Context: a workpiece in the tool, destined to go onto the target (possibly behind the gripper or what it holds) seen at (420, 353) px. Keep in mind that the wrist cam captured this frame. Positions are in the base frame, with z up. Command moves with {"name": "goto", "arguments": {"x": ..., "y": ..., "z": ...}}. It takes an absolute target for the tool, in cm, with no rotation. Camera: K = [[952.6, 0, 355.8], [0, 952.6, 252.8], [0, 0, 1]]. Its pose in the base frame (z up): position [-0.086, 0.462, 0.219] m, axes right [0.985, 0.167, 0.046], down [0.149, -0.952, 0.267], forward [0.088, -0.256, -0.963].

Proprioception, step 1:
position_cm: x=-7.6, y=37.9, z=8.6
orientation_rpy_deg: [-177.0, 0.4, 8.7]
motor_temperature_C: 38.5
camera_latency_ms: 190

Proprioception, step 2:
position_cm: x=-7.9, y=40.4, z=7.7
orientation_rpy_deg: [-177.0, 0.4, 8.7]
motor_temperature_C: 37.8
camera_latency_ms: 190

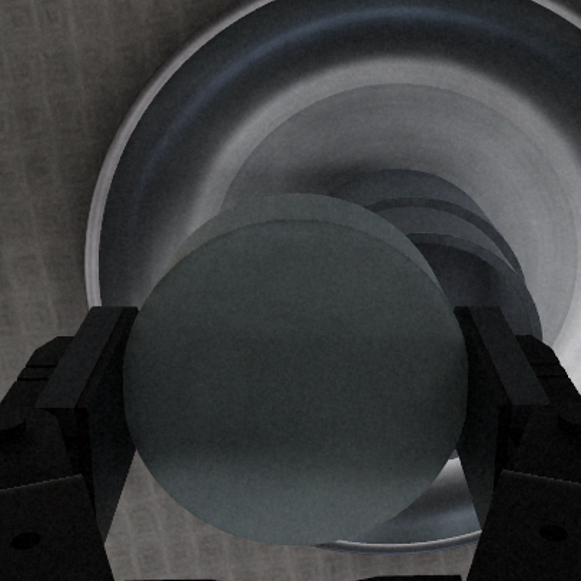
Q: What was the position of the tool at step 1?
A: x=-7.6, y=37.9, z=8.6
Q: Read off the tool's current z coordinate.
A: 7.7 cm
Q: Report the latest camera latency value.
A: 190 ms
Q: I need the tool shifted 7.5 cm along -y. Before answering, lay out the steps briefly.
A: Now at x=-7.9, y=40.4, z=7.7
Move by x=0.0, y=-7.5, z=0.0
x: -7.9 + 0.0 = -7.9
y: 40.4 - 7.5 = 32.9
z: 7.7 + 0.0 = 7.7
Final answer: {"name": "goto", "arguments": {"x": -7.9, "y": 32.9, "z": 7.7}}
